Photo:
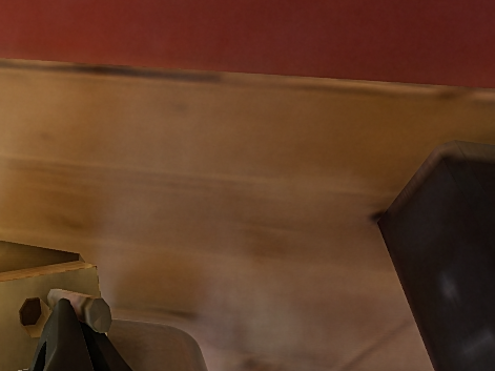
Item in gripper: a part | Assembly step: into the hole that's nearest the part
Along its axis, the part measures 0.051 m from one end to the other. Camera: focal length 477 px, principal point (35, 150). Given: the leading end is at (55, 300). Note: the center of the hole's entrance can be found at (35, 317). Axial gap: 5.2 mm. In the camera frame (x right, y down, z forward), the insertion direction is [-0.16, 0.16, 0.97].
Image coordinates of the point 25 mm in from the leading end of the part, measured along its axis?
(74, 307)
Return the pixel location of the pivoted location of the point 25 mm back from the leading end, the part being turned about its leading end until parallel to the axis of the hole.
(70, 312)
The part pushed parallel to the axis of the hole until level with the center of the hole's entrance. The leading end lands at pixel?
(52, 298)
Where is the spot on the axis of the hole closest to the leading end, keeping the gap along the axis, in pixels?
(37, 320)
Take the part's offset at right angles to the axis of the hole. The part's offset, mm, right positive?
7 mm
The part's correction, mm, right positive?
-7 mm
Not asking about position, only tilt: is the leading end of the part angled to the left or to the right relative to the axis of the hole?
Left
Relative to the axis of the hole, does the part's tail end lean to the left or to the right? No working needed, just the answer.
Right
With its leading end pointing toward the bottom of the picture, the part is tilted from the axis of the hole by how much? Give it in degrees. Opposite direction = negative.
4
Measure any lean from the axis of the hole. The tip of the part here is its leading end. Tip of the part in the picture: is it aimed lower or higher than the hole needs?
lower
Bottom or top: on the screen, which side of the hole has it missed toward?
top
